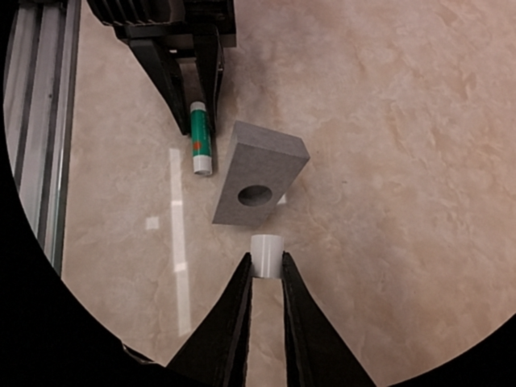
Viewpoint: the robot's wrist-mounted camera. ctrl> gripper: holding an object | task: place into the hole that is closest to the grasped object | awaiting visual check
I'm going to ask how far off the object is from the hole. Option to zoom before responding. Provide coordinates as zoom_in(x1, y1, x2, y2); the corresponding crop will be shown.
zoom_in(180, 170, 320, 310)
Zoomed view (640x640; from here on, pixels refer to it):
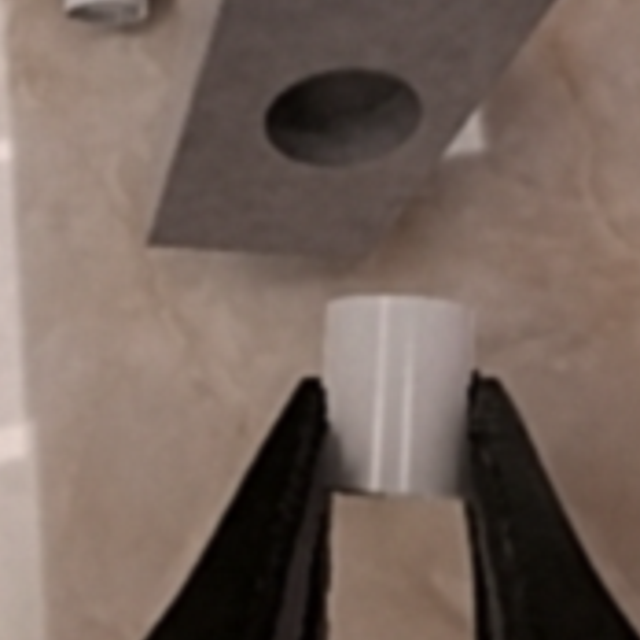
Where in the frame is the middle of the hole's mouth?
(343, 121)
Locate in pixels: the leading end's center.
(400, 309)
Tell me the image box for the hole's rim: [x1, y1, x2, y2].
[264, 68, 422, 166]
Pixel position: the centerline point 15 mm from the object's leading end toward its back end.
(396, 432)
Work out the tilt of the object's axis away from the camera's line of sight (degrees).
80
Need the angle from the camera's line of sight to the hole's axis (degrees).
53
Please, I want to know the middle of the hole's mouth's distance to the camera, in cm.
12.5 cm
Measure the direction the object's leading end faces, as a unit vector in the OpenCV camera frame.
[0.05, -0.91, 0.40]
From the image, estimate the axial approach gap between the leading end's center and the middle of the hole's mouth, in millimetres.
32.5
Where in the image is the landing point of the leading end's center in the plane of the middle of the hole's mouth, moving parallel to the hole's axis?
(368, 116)
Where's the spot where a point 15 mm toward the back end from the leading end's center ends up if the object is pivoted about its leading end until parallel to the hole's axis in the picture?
(419, 426)
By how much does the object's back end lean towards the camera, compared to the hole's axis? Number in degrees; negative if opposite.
-14
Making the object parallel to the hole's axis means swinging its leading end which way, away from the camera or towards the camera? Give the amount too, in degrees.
14 deg away
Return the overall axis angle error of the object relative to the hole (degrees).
18
